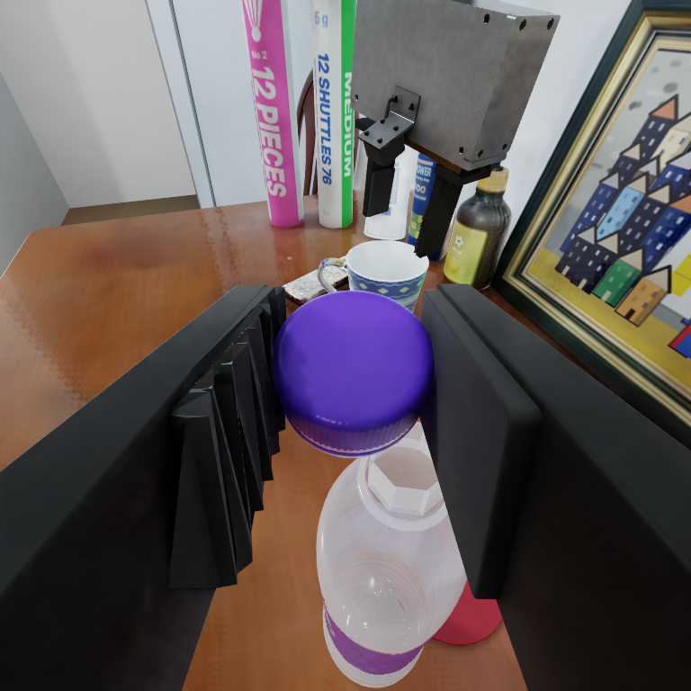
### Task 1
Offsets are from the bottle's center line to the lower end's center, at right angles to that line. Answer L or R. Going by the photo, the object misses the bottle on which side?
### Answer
L

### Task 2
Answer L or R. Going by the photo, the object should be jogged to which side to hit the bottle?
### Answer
R

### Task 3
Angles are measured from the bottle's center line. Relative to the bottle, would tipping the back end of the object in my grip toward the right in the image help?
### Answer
No

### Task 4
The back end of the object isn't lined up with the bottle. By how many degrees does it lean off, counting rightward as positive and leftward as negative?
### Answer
+2°

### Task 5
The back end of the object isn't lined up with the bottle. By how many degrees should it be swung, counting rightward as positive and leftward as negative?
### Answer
-2°

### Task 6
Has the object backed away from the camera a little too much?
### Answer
No

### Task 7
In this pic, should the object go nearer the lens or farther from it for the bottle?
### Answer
Farther

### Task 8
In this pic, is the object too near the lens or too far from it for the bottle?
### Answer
Too near

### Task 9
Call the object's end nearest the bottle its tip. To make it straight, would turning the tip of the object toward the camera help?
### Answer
Yes
